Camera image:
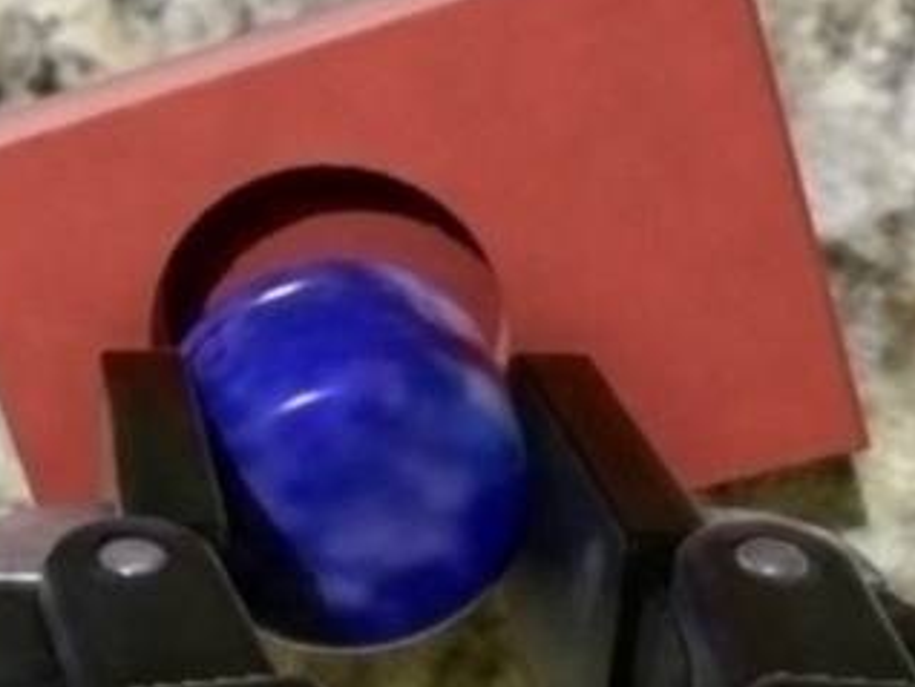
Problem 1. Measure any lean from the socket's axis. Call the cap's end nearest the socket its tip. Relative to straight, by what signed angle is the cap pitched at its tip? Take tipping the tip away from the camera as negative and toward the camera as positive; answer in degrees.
+14°
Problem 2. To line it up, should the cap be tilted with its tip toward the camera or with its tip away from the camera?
Tilt it 14° with its tip away from the camera.
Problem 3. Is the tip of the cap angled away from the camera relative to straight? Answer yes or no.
no
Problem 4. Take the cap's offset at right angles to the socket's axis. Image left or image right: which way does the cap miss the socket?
Image right
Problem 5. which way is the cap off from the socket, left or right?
right
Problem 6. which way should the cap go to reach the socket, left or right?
left
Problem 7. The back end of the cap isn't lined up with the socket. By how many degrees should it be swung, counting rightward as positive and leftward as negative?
-12°
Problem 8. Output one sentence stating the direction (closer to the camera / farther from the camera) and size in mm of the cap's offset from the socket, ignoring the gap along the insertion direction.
The cap is 3 mm farther from the camera.
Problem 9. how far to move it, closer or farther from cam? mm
closer, 3 mm
